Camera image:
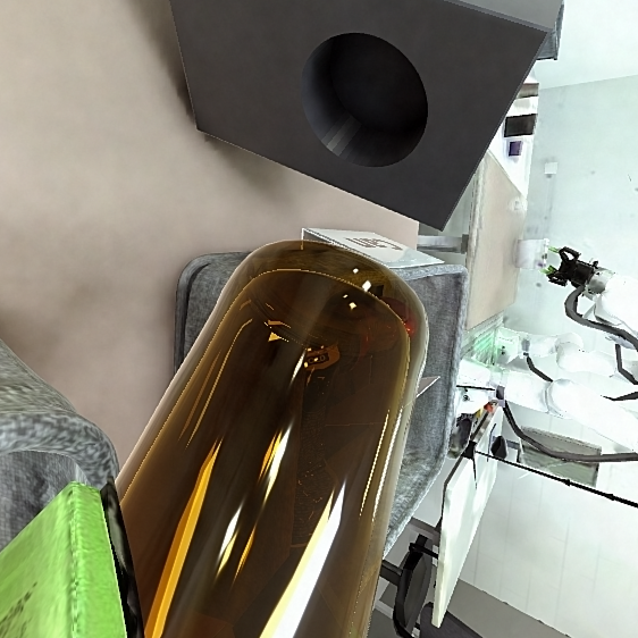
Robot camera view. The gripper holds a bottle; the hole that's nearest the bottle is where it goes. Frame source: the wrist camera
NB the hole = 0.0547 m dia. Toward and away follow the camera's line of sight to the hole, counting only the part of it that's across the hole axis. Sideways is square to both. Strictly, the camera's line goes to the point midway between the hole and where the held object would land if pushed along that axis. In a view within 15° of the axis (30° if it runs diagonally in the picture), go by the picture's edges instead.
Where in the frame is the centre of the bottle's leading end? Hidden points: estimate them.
(335, 296)
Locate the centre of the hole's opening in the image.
(360, 108)
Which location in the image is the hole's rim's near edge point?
(394, 45)
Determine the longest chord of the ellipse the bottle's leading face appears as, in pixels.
180 px
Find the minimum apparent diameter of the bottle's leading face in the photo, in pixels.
90 px
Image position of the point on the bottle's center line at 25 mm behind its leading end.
(303, 380)
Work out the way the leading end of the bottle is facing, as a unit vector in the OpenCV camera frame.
[0.33, -0.79, 0.52]
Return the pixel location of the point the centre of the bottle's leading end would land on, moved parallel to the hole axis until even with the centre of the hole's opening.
(427, 131)
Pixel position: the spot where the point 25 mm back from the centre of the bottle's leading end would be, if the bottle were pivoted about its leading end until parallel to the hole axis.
(291, 374)
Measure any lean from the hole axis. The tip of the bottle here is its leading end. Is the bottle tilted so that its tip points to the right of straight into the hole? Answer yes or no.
no
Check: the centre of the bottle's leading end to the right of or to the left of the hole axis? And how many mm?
right, 27.1 mm
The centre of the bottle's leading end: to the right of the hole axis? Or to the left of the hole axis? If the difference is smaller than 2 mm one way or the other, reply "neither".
right
